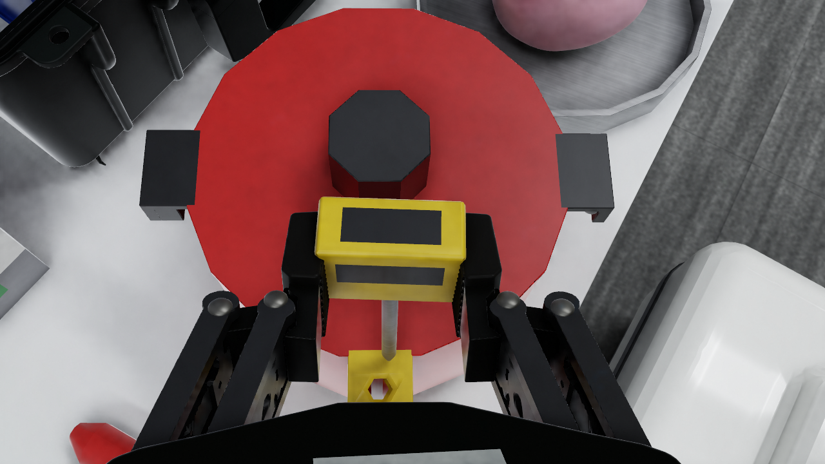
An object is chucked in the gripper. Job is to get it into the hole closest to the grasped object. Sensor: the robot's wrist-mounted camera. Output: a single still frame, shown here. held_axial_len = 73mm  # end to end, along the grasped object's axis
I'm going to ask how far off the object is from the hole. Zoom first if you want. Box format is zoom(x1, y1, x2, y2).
zoom(330, 280, 460, 410)
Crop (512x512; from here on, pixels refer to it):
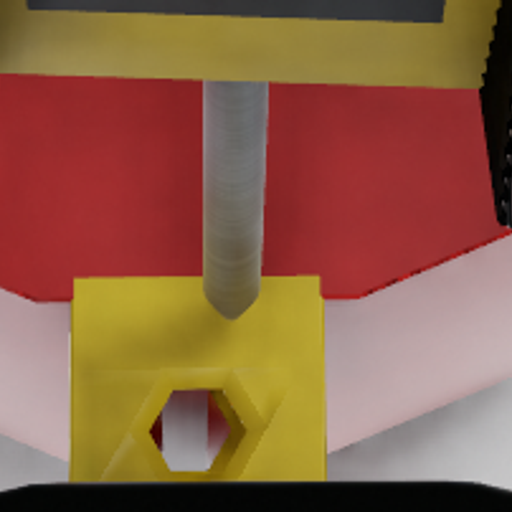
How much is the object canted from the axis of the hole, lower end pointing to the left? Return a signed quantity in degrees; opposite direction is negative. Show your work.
Lower end at (231, 311)
30 mm back along its center line: (234, 136)
If it were straight, that would be at (236, 217)
The difference has a component of 2.6 px to the left
At about 16.15 px/mm, that's 2.6 / 16.15 = 0.2 mm
Its top leans asin(0.2 / 30) = 0° that way
Answer: 0
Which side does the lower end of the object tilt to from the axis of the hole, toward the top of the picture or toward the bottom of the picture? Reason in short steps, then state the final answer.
Lower end at (231, 311)
30 mm back along its center line: (234, 136)
If it were straight, that would be at (236, 217)
The difference has a component of 82.9 px toward the top of the picture
At about 15.8 px/mm, that's 82.9 / 15.8 = 5.2 mm
Its top leans asin(5.2 / 30) = 10° that way, so its lower end points toward the bottom of the picture
Answer: down
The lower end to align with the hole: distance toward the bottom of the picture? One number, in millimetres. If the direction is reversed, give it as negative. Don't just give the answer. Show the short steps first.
Lower end at (231, 311), hole at (197, 428)
Gap along the axis ≈ 1.5 mm
Pushed straight in, it lands at (230, 316)
Its miss has a component of 112.8 px toward the top of the picture
Scale that way ≈ 14.22 px/mm
Offset = 112.8 / 14.22 = 7.9 mm
Answer: +7.9
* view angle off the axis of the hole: 9°
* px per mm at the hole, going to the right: 14.3
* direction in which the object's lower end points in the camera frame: [-0.03, 0.50, 0.87]
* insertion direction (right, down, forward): [-0.04, 0.34, 0.94]
